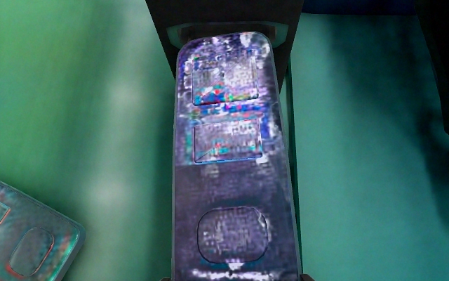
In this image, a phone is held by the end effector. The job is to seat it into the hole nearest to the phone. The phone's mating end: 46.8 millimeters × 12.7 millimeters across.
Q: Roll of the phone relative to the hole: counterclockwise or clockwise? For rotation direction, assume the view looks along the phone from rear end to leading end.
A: counterclockwise
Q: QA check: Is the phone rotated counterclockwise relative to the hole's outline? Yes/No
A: Yes
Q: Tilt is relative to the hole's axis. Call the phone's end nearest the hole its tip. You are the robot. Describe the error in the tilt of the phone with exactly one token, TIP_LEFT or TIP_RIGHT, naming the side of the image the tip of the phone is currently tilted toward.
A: TIP_LEFT
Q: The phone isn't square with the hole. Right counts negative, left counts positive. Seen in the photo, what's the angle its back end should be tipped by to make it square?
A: 3.3°
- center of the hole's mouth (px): (227,36)
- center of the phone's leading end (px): (223,40)
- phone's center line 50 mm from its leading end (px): (228,129)
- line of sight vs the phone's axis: 48.4°
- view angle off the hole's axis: 48.1°
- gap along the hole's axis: 3 mm
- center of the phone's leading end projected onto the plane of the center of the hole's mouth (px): (223,35)
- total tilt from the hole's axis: 3.4°
